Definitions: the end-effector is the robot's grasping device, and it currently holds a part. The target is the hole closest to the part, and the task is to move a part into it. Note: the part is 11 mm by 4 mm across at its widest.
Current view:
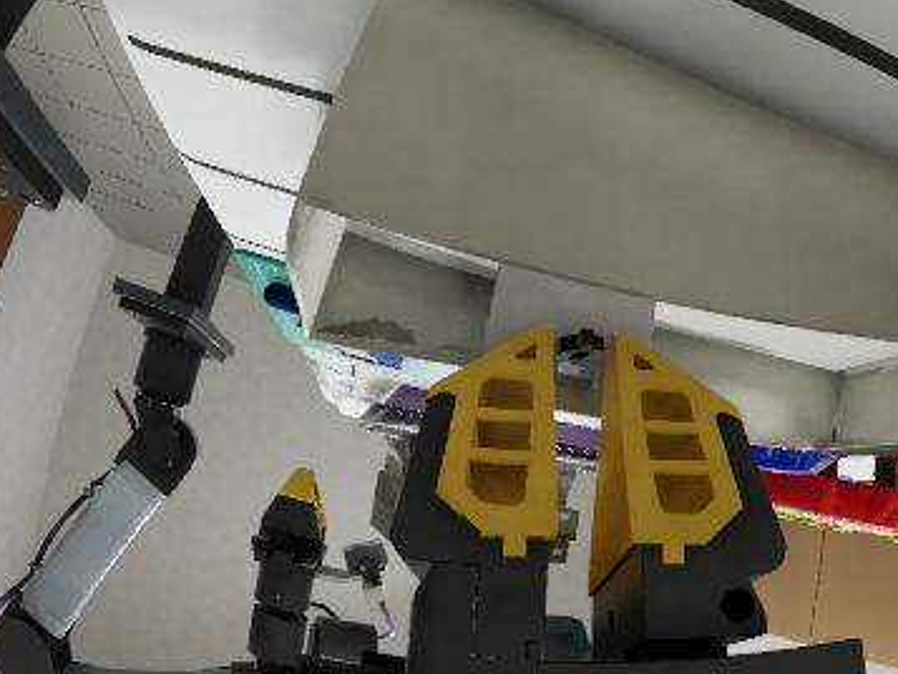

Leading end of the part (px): (571, 358)
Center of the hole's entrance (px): (579, 375)
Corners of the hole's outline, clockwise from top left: (559, 362), (602, 370), (599, 389), (555, 380)
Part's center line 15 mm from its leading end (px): (581, 345)
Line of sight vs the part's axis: 15°

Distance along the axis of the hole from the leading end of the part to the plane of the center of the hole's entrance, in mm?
Hard to tell when looking along the axis: probably 0 to 15 mm. A side view would help.
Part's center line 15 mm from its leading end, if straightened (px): (581, 345)
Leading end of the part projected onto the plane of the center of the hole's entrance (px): (567, 364)

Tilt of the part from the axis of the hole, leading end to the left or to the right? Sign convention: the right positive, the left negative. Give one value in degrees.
0

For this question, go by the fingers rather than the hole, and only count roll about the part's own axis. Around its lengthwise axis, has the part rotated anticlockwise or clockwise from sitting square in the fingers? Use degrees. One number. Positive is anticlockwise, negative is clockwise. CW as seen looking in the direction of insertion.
7

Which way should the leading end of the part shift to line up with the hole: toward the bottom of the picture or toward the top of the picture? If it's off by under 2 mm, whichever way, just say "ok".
Down

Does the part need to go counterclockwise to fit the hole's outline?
No

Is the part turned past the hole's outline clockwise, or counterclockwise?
counterclockwise
